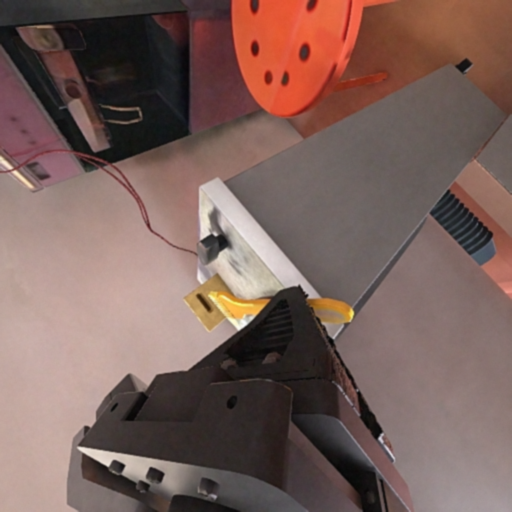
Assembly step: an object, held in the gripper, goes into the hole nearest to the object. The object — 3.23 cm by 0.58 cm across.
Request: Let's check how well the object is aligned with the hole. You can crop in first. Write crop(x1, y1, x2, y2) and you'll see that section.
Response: crop(180, 260, 280, 360)
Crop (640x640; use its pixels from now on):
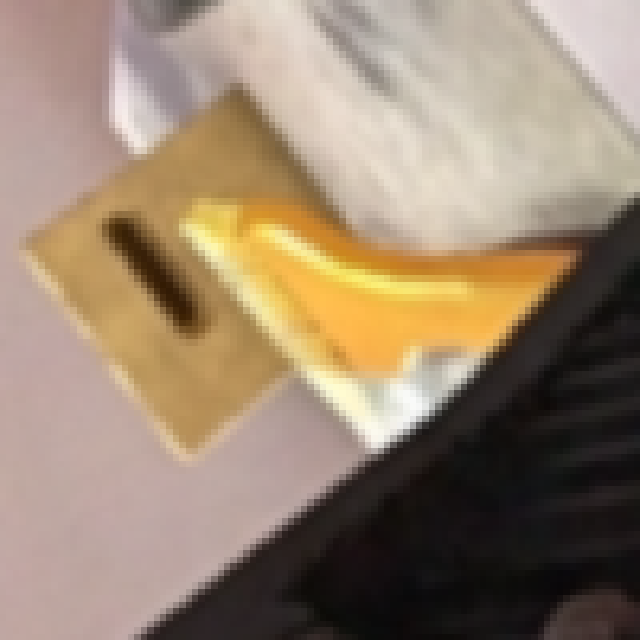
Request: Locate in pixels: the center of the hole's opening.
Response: (160, 272)
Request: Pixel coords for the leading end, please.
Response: (253, 287)
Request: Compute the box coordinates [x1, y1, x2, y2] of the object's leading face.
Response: [178, 202, 321, 371]
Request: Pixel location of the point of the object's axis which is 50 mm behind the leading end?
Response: (469, 299)
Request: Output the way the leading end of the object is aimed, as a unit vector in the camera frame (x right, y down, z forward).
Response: [-0.66, 0.15, 0.74]
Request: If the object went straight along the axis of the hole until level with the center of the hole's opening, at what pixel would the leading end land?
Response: (157, 284)
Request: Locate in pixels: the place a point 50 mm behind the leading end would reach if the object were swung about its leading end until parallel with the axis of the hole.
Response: (331, 290)
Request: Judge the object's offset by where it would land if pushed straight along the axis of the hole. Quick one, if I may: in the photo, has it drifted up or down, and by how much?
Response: Down, 3 mm
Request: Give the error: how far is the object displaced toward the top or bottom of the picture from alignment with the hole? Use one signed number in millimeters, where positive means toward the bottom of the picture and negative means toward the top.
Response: +3 mm
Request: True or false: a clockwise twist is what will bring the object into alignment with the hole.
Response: True
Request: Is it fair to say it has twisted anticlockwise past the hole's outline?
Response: Yes
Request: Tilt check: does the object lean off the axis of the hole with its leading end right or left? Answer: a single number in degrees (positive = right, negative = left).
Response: -21
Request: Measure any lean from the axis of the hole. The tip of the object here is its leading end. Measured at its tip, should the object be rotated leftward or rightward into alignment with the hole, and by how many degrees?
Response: Rightward, 21°
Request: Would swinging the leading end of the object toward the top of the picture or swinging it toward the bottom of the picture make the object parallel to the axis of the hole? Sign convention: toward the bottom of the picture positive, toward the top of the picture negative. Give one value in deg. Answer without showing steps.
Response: 1
